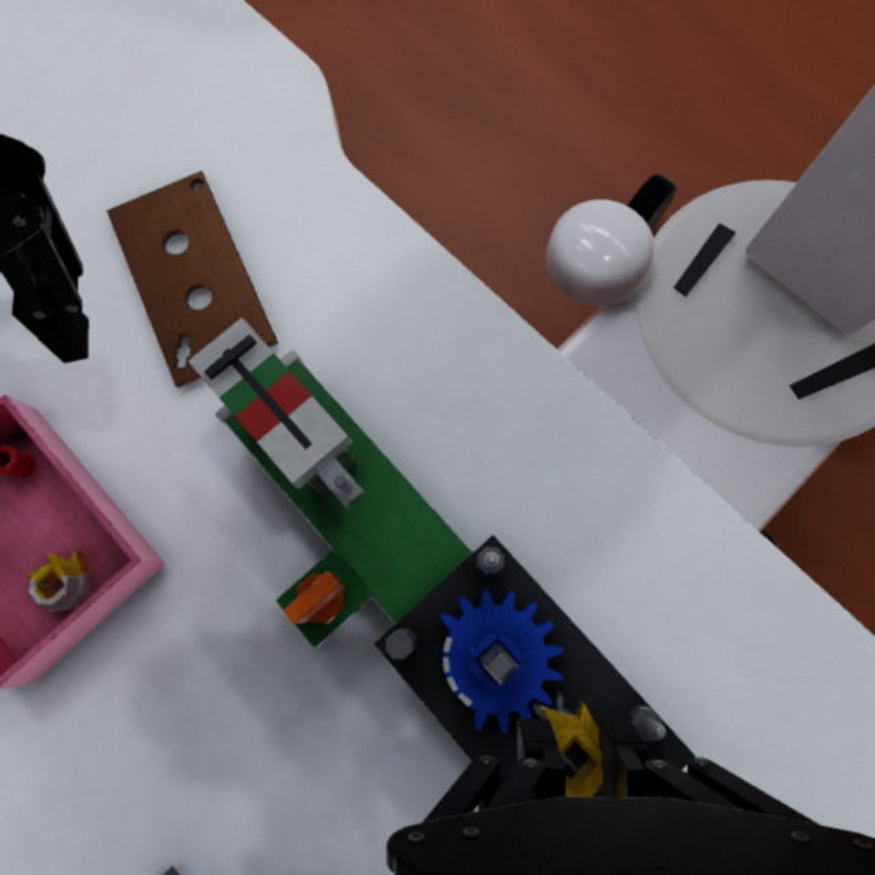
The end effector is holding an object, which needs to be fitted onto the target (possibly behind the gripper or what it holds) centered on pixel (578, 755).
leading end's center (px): (568, 755)
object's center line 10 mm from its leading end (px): (574, 762)
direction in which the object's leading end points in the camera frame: [0.03, 0.24, 0.97]
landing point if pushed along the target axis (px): (567, 753)
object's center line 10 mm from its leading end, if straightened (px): (574, 762)
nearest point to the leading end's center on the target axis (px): (579, 756)
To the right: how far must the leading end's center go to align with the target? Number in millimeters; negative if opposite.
+3.0
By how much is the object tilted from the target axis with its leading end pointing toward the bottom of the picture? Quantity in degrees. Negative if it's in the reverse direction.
+0.1
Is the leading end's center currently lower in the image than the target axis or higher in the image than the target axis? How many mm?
higher, 0.4 mm
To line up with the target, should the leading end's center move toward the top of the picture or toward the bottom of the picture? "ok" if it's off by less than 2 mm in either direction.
ok
